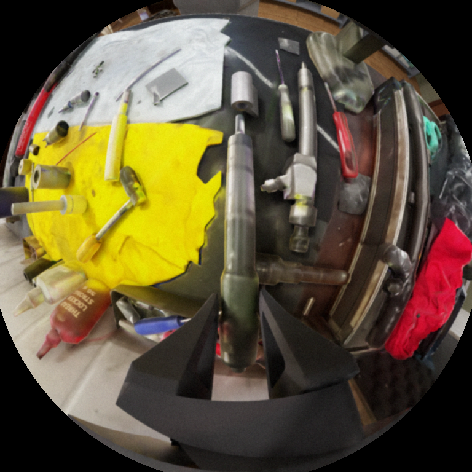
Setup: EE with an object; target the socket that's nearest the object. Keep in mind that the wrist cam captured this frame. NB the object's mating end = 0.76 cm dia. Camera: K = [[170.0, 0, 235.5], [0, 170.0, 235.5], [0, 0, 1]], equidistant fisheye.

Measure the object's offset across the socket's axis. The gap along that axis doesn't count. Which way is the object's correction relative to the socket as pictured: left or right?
Right
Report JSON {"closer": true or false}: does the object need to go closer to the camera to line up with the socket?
{"closer": true}
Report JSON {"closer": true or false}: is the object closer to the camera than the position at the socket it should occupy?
{"closer": false}
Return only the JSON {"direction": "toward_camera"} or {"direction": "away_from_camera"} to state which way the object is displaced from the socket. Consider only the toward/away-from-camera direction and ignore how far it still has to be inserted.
{"direction": "away_from_camera"}
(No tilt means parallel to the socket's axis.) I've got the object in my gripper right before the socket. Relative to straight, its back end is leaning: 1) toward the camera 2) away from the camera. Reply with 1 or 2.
1
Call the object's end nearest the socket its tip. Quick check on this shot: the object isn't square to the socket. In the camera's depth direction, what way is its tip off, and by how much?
Away from the camera, 16°
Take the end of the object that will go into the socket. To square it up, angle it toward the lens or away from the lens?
Toward the lens
